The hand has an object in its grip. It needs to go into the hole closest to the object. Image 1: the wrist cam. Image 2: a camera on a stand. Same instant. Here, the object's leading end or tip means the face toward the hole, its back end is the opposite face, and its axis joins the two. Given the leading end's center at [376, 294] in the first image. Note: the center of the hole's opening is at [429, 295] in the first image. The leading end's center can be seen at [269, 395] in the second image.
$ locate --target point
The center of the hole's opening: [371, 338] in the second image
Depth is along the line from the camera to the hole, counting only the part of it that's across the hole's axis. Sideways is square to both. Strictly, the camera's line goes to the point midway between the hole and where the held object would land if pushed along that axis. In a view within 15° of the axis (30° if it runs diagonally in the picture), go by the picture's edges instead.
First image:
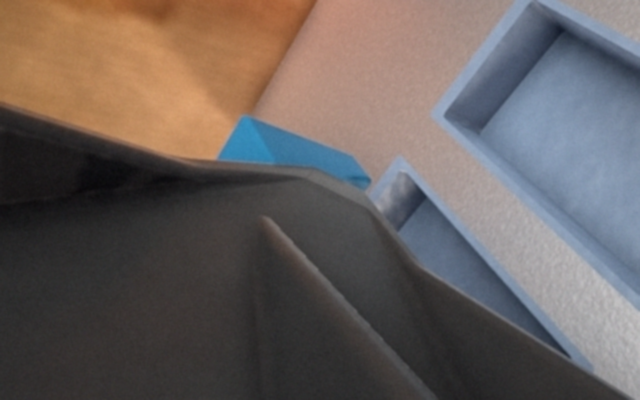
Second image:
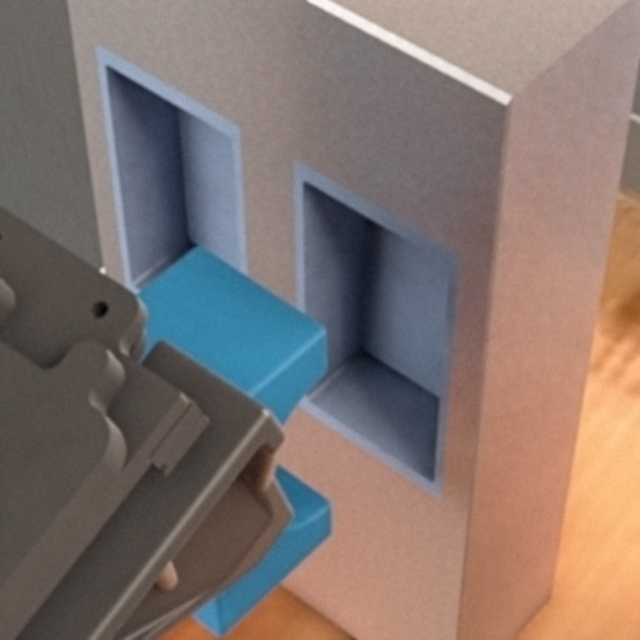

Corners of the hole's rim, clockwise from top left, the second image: [302, 178], [449, 264], [434, 484], [306, 399]
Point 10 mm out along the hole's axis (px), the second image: [337, 369]
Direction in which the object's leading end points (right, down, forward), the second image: [0.67, -0.57, 0.48]
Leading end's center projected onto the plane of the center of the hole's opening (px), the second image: [358, 317]
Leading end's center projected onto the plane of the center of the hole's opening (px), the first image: [446, 299]

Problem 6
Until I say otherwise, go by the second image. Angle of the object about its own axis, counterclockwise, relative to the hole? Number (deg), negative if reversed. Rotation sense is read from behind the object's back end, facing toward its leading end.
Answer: 0

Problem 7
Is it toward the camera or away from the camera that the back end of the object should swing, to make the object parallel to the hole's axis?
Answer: Toward

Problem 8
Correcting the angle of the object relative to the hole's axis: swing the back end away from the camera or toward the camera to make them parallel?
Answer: Toward

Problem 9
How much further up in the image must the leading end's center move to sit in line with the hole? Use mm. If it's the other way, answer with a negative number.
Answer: -4.6

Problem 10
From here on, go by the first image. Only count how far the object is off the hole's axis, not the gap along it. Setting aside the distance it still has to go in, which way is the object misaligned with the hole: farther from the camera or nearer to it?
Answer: Nearer
